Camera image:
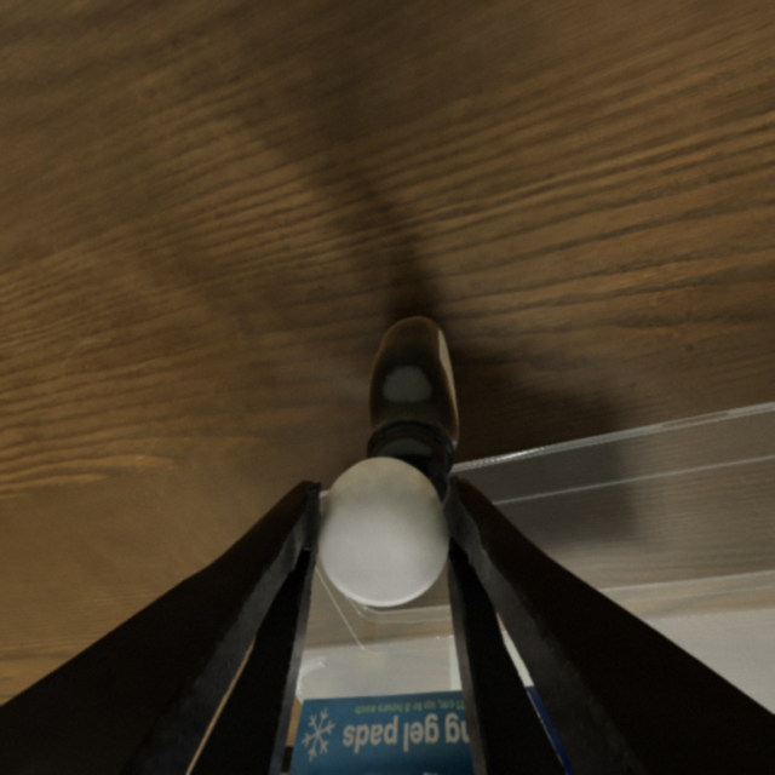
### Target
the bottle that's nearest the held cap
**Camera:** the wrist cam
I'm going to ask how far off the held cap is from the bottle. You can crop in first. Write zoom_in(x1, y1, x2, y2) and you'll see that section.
zoom_in(240, 390, 500, 650)
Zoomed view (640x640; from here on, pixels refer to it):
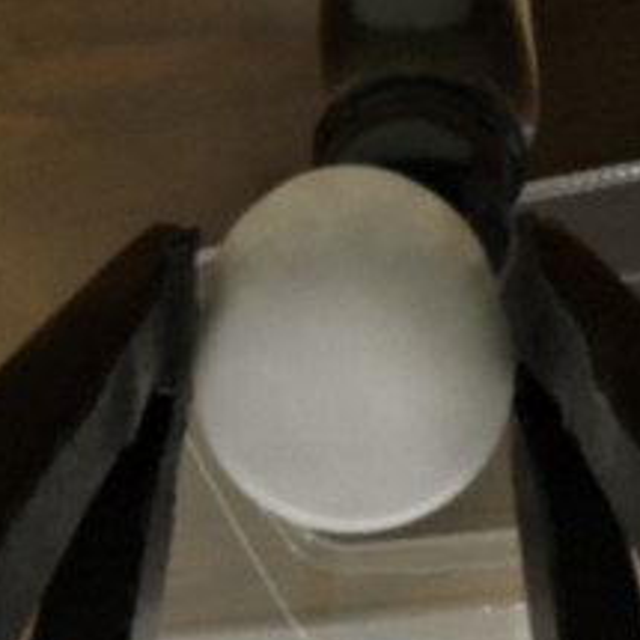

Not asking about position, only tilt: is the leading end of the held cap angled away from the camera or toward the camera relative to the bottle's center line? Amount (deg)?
Away, 24°

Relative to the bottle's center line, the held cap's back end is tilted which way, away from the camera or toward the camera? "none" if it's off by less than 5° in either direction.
Toward

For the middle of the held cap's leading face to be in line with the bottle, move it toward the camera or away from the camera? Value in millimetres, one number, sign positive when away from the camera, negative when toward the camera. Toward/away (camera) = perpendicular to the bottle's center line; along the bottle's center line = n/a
-0.7

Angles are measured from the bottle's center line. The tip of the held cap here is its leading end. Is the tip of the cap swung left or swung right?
It's swung left.

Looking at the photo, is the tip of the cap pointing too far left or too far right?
It's pointing too far left.

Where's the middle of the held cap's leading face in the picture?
[350, 292]

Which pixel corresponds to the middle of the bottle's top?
[410, 236]

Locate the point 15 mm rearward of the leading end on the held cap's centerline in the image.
[353, 350]

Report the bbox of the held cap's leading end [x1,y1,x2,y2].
[220, 163, 479, 419]

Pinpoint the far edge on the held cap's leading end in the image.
[337, 419]

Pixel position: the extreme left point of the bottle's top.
[310, 220]

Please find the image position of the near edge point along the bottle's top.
[423, 154]

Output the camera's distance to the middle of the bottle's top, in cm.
11.5 cm

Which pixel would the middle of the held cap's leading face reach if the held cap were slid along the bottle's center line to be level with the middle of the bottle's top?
[361, 233]

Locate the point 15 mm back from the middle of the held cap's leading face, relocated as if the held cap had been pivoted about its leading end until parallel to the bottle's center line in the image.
[330, 403]
